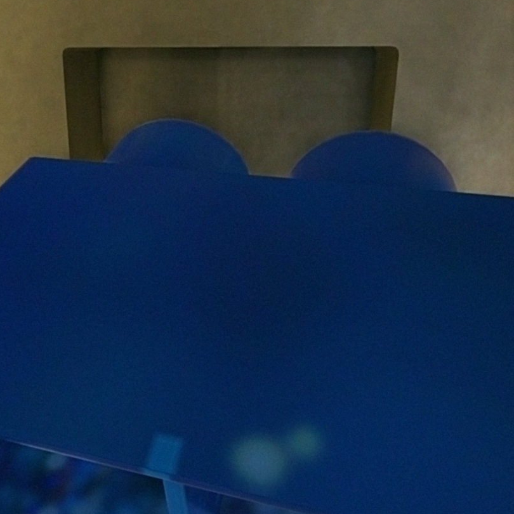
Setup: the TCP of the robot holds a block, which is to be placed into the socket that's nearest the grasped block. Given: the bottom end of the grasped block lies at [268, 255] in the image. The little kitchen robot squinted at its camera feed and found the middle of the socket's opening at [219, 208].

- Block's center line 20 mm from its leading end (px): [251, 335]
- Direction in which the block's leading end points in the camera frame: [0.26, -0.56, 0.79]
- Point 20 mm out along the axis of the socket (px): [207, 242]
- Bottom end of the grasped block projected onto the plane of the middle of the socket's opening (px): [269, 234]
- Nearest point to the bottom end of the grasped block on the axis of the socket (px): [213, 226]
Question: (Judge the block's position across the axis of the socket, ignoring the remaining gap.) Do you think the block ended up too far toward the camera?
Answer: No
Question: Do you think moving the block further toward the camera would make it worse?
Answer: No
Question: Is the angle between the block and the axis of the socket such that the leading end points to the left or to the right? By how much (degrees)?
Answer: 4° right
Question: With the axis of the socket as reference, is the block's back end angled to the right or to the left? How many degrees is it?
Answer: 4° left
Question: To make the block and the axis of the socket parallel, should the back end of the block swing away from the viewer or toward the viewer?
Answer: Toward
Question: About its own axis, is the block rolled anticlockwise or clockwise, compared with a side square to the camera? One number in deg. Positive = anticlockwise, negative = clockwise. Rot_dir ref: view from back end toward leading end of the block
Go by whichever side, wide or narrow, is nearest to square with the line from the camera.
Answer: 8
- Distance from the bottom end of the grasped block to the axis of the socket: 12.0 mm
